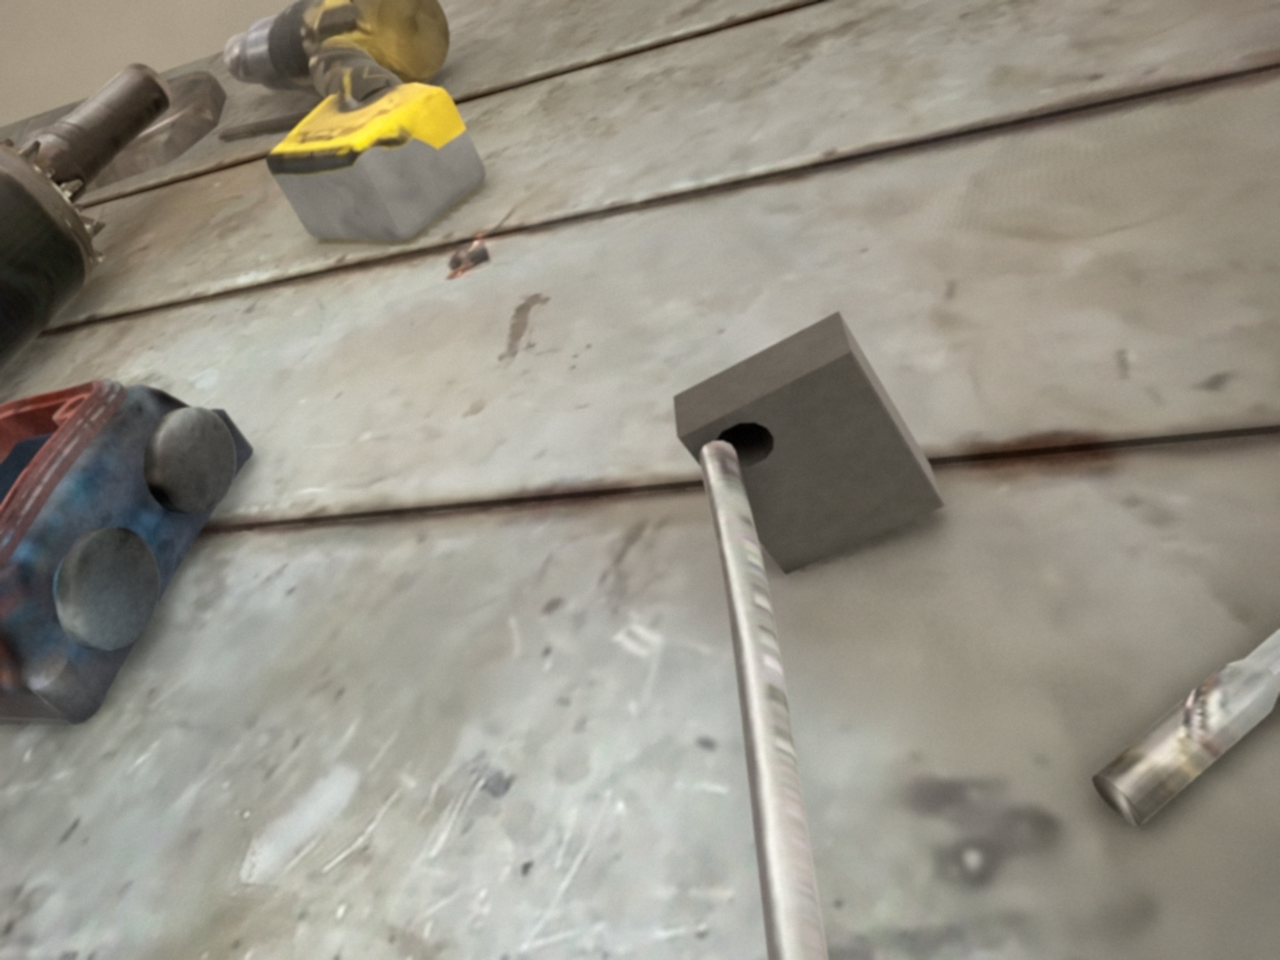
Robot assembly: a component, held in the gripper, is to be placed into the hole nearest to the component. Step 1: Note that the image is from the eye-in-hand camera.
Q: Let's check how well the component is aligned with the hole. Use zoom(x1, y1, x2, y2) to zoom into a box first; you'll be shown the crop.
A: zoom(600, 360, 810, 570)
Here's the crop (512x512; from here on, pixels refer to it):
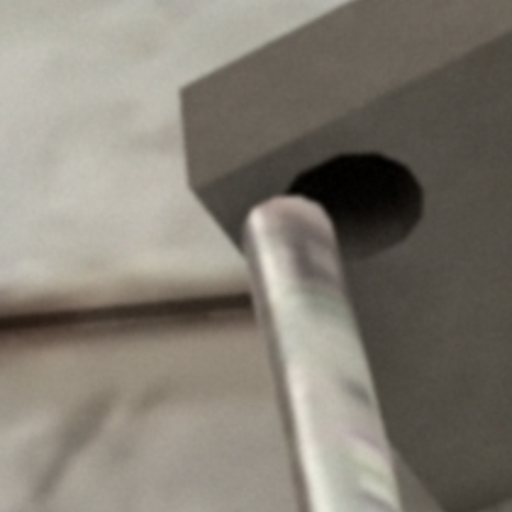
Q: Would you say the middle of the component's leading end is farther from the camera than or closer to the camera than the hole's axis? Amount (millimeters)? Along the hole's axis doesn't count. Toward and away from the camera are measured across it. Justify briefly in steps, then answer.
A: Leading end at (286, 232), hole at (351, 208)
Gap along the axis ≈ 5.3 mm
Pushed straight in, it lands at (282, 200)
Its miss has a component of 18.0 px closer to the camera
Scale that way ≈ 7.29 px/mm
Offset = 18.0 / 7.29 = 2.5 mm
=> Closer, 2.5 mm
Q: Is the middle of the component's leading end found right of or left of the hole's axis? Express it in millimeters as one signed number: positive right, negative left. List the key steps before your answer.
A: Leading end at (286, 232), hole at (351, 208)
Gap along the axis ≈ 5.3 mm
Pushed straight in, it lands at (282, 200)
Its miss has a component of 67.5 px left
Scale that way ≈ 9.52 px/mm
Offset = 67.5 / 9.52 = 7.1 mm
=> -7.1
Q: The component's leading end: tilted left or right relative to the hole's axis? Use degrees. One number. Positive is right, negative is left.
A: 1
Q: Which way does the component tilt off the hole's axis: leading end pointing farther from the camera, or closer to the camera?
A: Farther
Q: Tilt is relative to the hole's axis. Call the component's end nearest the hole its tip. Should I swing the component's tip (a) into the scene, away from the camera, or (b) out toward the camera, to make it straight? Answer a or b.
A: b
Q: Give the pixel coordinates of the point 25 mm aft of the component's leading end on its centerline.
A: (304, 385)
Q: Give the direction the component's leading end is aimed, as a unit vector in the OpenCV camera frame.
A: [-0.01, -0.61, 0.79]
